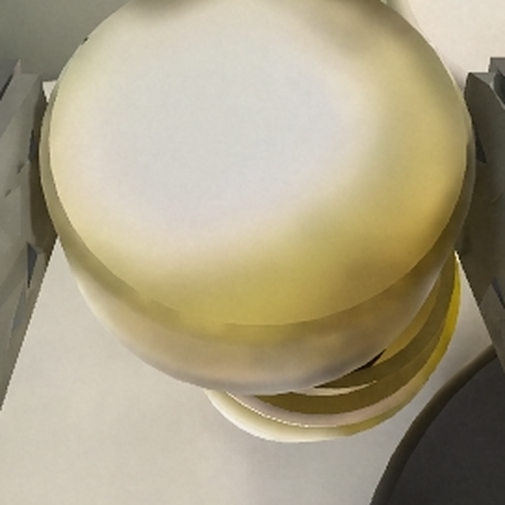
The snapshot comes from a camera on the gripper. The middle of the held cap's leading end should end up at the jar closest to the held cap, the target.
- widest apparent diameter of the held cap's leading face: 375 px
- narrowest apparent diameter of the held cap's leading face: 339 px
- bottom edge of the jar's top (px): (331, 390)
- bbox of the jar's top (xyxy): [198, 136, 455, 387]
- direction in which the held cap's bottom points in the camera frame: [0.02, 0.49, 0.87]

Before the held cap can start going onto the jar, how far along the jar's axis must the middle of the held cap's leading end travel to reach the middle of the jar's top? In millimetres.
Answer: Unclear from nearly end-on: about 8 to 19 mm. A look from the side would help.
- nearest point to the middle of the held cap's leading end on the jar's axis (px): (342, 217)
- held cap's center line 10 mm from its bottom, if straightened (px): (254, 174)
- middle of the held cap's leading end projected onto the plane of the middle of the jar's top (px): (250, 249)

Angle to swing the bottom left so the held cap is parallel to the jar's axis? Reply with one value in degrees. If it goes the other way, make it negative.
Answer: -0.6

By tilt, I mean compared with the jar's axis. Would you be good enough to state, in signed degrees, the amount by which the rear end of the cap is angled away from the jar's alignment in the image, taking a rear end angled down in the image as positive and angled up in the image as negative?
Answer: -9.8°

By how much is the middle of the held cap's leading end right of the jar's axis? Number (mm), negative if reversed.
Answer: -8

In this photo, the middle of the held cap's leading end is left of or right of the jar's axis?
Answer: left

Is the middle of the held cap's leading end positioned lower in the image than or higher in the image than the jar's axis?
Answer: higher
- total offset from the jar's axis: 8 mm
